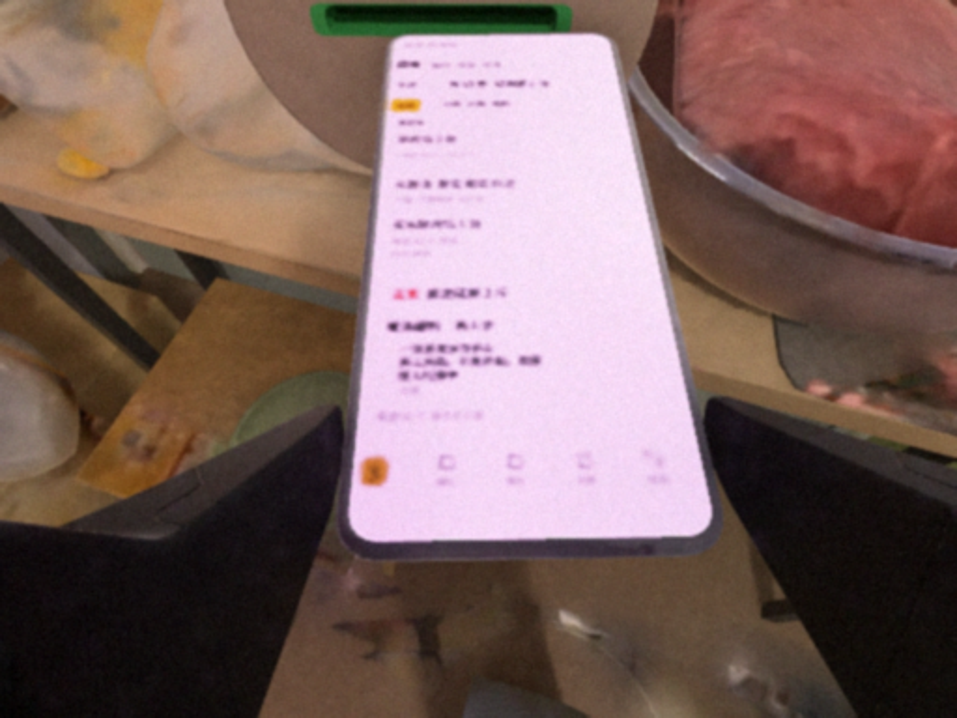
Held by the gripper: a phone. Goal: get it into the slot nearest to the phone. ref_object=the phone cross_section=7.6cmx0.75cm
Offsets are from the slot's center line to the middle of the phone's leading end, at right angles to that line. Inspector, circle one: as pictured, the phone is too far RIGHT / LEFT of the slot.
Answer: Right

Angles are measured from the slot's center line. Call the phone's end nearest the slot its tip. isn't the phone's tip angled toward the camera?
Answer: yes

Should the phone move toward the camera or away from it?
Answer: toward
